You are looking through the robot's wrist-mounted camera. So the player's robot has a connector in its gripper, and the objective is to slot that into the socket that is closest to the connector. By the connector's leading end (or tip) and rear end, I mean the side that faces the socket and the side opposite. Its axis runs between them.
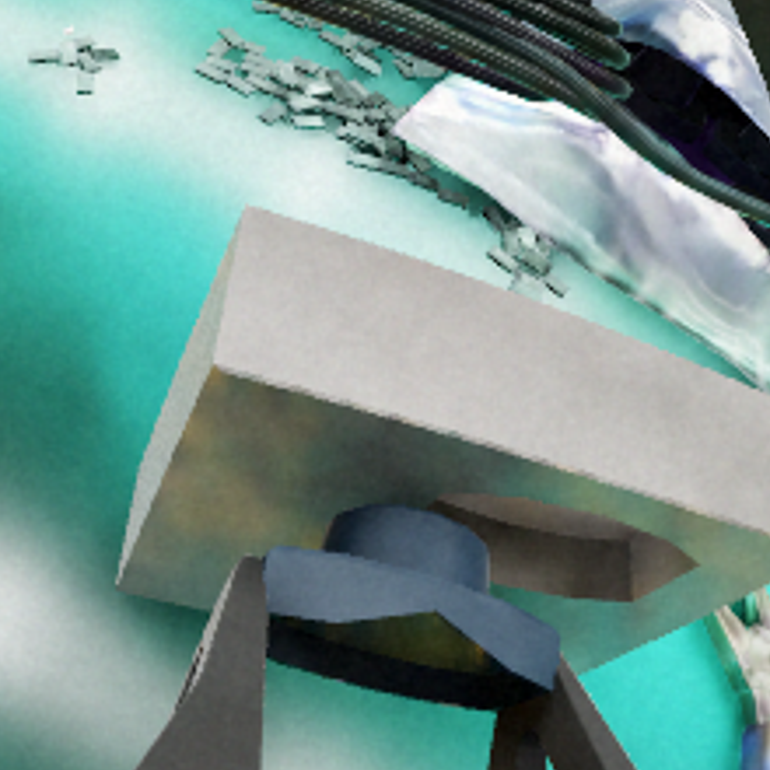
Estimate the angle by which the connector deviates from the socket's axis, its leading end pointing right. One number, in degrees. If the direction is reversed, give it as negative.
+5
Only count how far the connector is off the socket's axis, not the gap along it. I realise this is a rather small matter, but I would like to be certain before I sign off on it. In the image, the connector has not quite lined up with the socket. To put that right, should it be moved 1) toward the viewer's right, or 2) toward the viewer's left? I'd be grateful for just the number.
1
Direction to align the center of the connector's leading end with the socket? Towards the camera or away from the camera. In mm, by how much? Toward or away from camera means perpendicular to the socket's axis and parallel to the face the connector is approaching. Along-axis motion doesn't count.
15 mm away
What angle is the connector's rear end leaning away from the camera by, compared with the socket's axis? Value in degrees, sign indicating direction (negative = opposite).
+1
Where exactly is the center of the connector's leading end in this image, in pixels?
(410, 535)
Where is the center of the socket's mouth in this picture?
(549, 553)
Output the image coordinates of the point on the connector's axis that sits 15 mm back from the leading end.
(397, 618)
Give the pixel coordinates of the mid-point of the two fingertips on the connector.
(393, 621)
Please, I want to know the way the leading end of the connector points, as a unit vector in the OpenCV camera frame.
[0.16, -0.91, 0.37]
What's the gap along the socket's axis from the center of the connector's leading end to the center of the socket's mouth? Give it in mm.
5 mm
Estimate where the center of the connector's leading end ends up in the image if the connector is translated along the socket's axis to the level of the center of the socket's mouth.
(411, 511)
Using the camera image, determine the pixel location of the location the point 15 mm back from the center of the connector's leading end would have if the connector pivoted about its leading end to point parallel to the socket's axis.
(404, 618)
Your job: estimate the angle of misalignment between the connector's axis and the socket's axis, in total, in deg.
5
